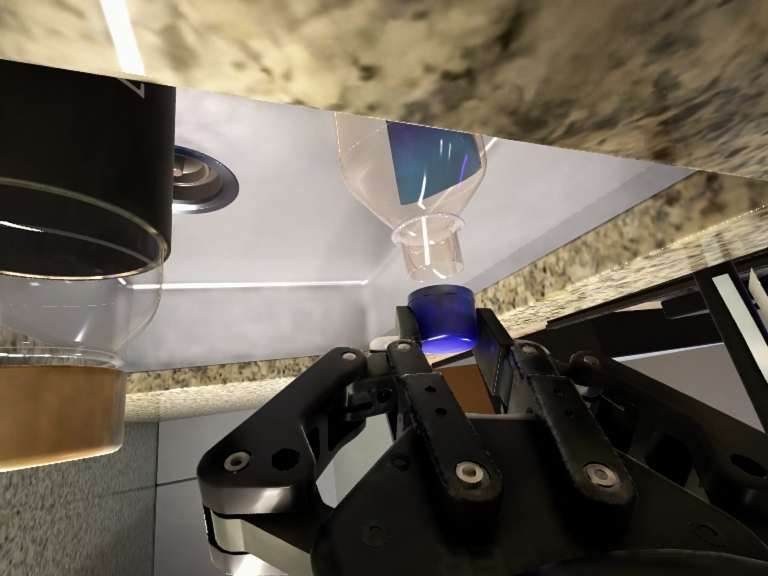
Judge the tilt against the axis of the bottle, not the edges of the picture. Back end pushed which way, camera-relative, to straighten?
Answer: Away from the camera.
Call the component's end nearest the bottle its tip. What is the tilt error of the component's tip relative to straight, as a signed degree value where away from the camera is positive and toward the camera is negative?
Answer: +7°
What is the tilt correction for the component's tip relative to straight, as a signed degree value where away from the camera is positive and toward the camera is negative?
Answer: -7°
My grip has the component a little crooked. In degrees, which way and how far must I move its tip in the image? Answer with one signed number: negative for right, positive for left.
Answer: 6°
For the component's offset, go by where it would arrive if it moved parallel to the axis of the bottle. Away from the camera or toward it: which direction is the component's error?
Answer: Away from the camera.
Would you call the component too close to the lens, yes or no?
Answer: No
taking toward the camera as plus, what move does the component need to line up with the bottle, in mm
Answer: +12.9 mm
